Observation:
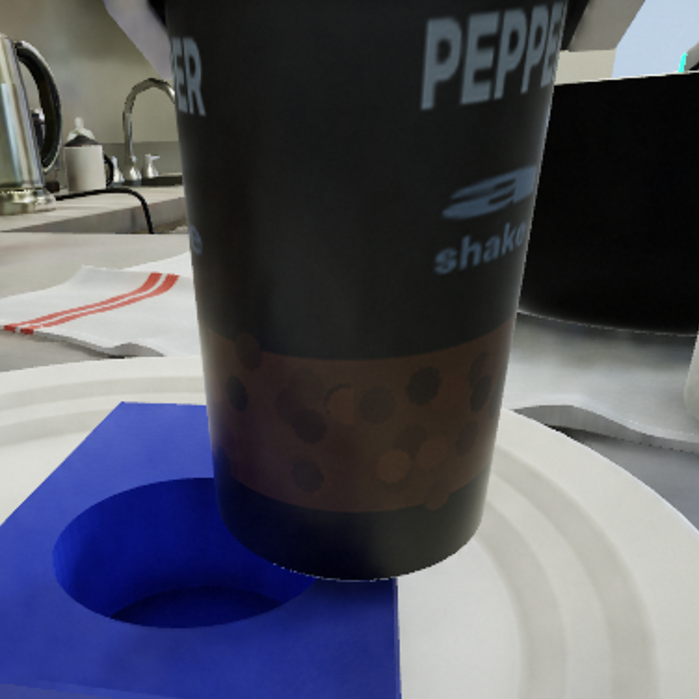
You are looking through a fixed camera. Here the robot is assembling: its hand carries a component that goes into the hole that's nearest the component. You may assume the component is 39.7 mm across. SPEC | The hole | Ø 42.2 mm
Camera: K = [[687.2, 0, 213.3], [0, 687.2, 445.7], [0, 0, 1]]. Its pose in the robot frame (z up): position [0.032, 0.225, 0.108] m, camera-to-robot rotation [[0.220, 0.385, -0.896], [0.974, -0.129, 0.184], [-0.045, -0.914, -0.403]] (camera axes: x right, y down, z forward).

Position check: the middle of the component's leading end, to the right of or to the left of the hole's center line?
Right
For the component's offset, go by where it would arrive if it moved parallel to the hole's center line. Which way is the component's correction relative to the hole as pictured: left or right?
Left
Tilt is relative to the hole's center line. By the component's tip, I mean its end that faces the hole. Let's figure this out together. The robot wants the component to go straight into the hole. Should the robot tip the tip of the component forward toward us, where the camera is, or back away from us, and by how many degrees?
Forward toward us, 9.4 degrees.
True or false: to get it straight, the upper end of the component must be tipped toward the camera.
False
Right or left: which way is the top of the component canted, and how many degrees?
Left, 1.7 degrees
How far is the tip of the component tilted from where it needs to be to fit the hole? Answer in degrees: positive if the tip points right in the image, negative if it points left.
+1.7°
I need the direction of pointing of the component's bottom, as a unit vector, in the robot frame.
[-0.15, 0.08, -0.99]
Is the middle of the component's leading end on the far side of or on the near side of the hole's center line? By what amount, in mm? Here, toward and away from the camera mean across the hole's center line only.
Far side, 4.5 mm
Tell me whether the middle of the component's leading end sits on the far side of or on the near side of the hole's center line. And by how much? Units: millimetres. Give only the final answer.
Far side, 4.5 mm
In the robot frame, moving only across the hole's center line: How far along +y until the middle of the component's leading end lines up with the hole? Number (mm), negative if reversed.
-24.0
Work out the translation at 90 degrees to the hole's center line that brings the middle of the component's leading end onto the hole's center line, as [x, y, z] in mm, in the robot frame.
[-2.4, -24.0, 0.0]
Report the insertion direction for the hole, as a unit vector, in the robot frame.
[0.00, 0.00, -1.00]
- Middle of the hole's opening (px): (191, 539)
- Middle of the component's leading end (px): (345, 492)
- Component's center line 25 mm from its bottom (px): (349, 344)
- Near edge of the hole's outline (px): (175, 628)
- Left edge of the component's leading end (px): (216, 497)
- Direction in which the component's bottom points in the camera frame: [0.09, 0.83, 0.54]
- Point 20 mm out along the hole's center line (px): (183, 418)
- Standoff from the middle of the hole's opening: 5.4 mm
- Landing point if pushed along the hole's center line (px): (344, 523)
